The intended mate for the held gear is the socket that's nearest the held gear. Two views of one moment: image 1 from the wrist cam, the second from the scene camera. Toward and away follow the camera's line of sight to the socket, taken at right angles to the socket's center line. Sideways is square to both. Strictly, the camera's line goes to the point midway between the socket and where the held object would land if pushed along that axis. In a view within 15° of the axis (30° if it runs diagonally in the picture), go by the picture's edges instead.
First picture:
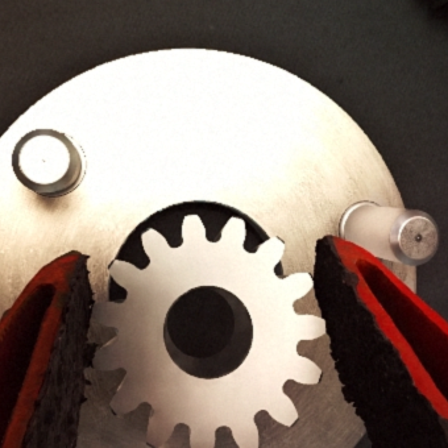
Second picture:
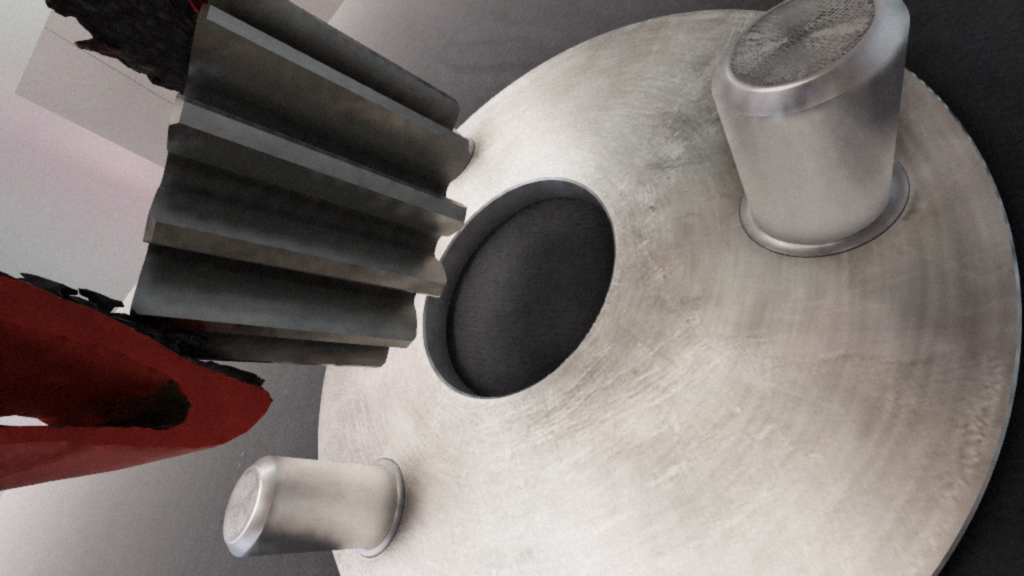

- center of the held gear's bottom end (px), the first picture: [200, 322]
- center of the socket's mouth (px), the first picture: [199, 290]
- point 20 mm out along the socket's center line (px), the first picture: [216, 307]
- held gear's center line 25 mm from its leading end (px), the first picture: [208, 331]
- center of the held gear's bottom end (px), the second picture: [391, 228]
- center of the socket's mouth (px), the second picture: [503, 277]
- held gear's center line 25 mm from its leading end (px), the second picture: [181, 166]
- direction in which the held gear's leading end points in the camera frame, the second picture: [0.74, 0.18, 0.64]
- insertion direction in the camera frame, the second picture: [0.61, 0.40, 0.69]
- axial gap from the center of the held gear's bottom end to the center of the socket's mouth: 0.0293 m
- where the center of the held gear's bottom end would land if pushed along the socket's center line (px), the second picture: [507, 299]
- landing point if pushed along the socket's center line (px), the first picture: [178, 294]

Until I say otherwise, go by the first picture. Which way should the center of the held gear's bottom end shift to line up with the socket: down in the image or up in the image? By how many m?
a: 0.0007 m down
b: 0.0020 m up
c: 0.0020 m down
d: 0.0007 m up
d

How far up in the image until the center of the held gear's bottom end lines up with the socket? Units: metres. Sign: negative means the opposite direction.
0.0007

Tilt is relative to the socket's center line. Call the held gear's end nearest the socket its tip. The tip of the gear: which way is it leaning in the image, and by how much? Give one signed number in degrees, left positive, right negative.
-8.9°

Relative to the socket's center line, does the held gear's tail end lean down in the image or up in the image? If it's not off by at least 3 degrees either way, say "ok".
up

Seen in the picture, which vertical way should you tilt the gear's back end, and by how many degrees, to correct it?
Down, 12.1°

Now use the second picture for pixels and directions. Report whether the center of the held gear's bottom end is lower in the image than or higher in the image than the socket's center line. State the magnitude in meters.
lower, 0.0035 m

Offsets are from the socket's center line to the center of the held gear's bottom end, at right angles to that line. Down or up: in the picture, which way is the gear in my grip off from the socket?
down

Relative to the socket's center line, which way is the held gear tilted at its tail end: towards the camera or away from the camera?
away

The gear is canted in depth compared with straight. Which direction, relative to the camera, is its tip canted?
Toward the camera
